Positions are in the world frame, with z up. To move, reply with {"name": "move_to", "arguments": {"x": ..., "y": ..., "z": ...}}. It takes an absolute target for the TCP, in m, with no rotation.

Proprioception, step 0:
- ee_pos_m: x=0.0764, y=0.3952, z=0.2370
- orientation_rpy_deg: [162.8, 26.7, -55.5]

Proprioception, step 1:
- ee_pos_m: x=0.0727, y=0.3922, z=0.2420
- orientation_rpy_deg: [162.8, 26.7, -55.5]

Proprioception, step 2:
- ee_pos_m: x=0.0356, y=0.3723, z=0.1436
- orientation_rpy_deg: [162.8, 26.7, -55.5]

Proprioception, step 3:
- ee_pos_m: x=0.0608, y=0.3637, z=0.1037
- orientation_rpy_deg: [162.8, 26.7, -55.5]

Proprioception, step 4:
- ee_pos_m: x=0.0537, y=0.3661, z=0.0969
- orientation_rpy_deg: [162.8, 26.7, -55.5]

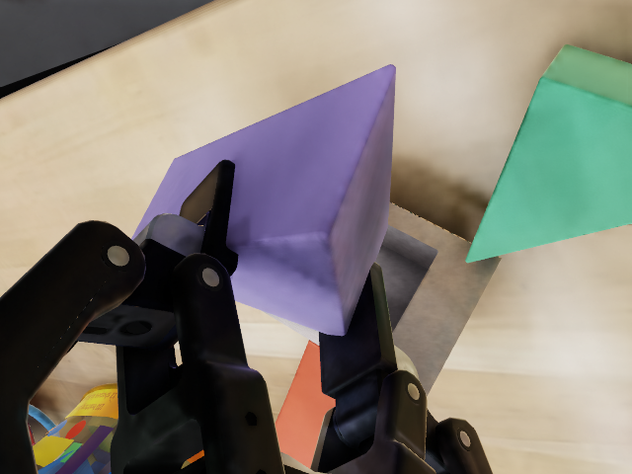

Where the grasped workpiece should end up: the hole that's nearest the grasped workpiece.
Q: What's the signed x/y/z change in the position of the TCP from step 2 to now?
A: x=0.0181, y=-0.0062, z=-0.0467
